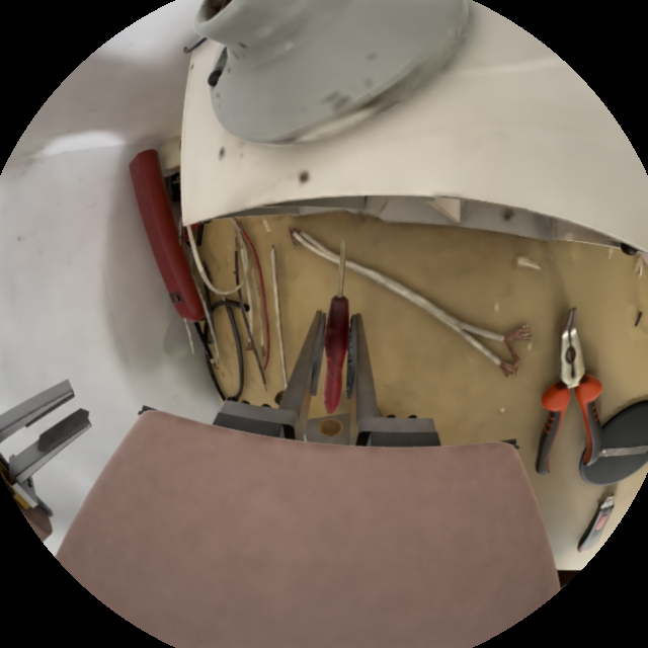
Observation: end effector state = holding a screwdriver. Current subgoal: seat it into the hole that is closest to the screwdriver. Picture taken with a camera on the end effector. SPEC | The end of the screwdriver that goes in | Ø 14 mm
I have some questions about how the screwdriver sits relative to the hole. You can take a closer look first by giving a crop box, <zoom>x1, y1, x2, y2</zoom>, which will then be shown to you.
<zoom>280, 350, 400, 470</zoom>
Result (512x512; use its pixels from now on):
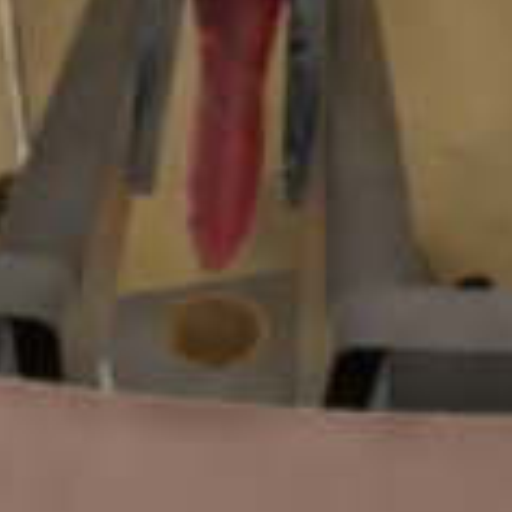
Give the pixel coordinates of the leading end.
(213, 268)
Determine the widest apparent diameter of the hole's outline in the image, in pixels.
93 px
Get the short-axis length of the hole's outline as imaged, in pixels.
66 px
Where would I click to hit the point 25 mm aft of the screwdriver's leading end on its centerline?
(220, 186)
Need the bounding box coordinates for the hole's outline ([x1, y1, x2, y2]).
[167, 297, 260, 363]
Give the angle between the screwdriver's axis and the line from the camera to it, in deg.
37°
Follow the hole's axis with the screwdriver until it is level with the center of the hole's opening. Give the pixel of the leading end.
(215, 329)
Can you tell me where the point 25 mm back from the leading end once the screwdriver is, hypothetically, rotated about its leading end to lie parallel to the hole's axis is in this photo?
(212, 171)
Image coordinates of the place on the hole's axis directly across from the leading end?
(212, 268)
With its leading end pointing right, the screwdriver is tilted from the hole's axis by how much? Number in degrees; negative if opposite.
-4
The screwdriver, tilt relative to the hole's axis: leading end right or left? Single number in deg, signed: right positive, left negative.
-4
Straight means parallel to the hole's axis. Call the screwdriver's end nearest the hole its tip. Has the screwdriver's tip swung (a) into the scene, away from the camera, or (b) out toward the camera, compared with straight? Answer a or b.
a
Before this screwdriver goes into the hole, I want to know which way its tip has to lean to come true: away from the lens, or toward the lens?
Toward the lens
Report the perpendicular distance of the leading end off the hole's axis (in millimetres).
0.2 mm
